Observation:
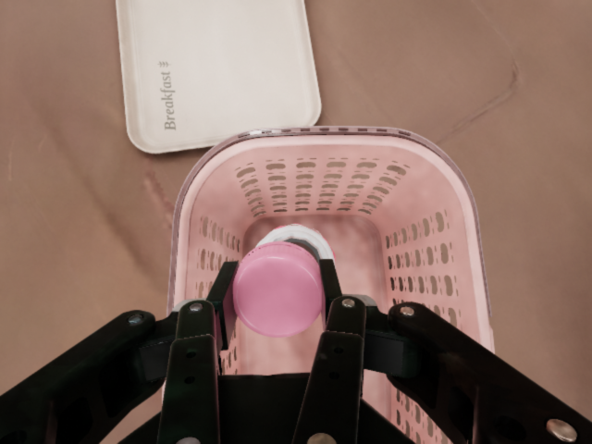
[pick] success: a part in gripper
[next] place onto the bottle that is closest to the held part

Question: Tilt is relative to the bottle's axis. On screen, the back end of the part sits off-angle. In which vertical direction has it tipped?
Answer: Down
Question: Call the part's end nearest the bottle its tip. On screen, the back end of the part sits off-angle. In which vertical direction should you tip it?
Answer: Up
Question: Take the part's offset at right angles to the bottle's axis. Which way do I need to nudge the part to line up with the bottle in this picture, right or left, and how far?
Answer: Right, 6.9 mm
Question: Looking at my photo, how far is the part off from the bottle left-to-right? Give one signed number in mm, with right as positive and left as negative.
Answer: -6.9 mm
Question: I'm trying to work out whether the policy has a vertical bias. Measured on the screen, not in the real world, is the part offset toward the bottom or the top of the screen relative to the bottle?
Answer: Bottom
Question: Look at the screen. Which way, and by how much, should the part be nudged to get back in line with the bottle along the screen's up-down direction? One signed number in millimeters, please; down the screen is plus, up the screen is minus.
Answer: -7.7 mm
